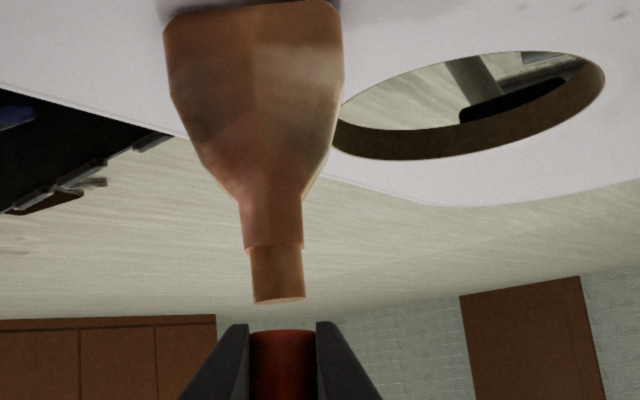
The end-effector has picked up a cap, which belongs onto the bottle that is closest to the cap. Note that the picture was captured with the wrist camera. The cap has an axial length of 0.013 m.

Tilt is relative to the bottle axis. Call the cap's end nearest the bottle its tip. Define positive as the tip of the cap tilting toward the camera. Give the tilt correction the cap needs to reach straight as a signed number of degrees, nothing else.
3
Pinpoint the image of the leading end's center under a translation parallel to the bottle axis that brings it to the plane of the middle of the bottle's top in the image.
(279, 301)
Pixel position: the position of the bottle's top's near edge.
(279, 298)
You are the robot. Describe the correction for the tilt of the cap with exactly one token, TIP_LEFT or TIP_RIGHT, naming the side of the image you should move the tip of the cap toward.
TIP_LEFT
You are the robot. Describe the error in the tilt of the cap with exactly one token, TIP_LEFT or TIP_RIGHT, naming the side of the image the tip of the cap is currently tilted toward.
TIP_RIGHT
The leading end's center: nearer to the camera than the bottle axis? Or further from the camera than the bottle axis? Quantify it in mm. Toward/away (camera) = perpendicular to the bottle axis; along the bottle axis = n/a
0 mm
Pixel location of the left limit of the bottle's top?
(253, 304)
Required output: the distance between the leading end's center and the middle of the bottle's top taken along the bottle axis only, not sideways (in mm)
5
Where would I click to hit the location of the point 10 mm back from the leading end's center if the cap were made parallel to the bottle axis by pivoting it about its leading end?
(288, 391)
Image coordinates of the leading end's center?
(282, 332)
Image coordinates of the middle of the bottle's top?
(280, 301)
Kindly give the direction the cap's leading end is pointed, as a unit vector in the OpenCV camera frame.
[-0.03, -0.95, 0.30]
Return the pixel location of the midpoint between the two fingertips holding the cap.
(283, 349)
